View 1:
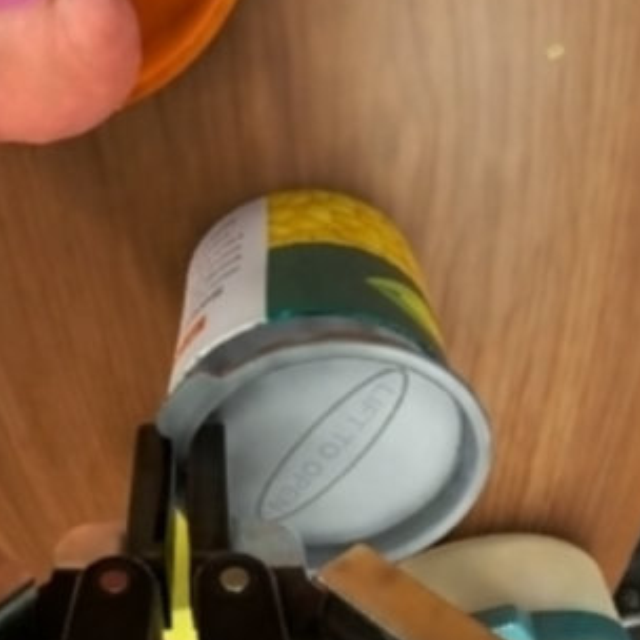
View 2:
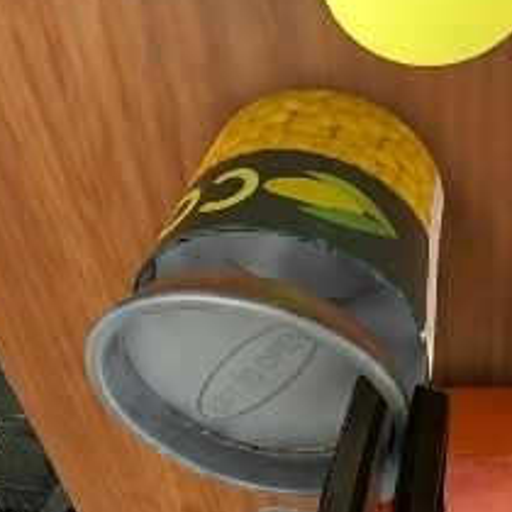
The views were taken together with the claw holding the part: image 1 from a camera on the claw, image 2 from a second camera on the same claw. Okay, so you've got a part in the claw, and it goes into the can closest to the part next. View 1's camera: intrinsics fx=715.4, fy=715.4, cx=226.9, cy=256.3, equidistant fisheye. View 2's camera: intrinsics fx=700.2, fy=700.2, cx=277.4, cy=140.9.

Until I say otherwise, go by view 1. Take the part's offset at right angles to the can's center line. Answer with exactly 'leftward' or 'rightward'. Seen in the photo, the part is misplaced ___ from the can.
rightward
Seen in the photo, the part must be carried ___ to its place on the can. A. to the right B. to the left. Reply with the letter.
B
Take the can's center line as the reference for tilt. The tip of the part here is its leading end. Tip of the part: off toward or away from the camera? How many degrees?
Away, 6°
